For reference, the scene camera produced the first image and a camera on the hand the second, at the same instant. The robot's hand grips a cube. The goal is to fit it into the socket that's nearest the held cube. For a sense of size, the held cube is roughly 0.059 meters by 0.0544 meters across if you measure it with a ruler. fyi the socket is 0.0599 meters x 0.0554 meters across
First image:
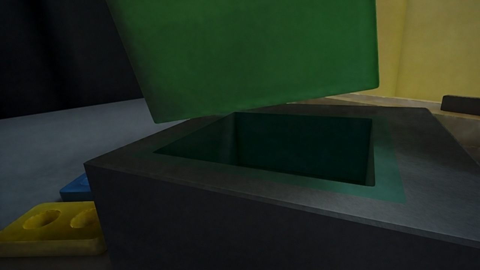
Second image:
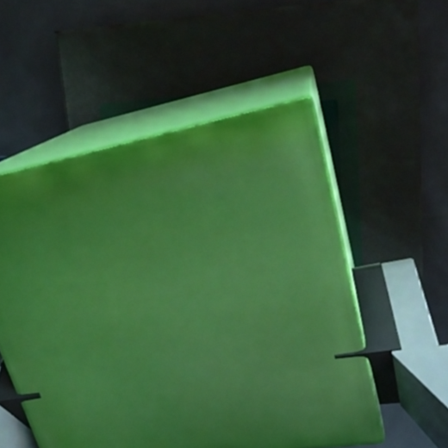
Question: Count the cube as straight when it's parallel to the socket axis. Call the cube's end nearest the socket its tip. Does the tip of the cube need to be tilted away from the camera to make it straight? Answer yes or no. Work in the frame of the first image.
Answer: no
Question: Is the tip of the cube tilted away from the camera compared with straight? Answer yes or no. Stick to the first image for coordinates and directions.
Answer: yes
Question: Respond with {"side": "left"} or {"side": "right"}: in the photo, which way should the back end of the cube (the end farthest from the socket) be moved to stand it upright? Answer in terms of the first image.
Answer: {"side": "right"}
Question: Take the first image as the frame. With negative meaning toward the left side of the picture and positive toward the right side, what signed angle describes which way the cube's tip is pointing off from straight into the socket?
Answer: +10.1°
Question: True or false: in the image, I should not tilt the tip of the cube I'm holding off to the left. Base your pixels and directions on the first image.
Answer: False
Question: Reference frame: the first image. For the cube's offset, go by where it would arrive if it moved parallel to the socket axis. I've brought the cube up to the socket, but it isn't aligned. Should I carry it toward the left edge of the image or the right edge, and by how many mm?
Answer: The right edge, 2 mm
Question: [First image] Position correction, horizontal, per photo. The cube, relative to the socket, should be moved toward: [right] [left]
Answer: Right
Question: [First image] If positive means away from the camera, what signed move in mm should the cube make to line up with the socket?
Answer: -5 mm
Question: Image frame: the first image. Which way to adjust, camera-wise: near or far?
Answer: Near.
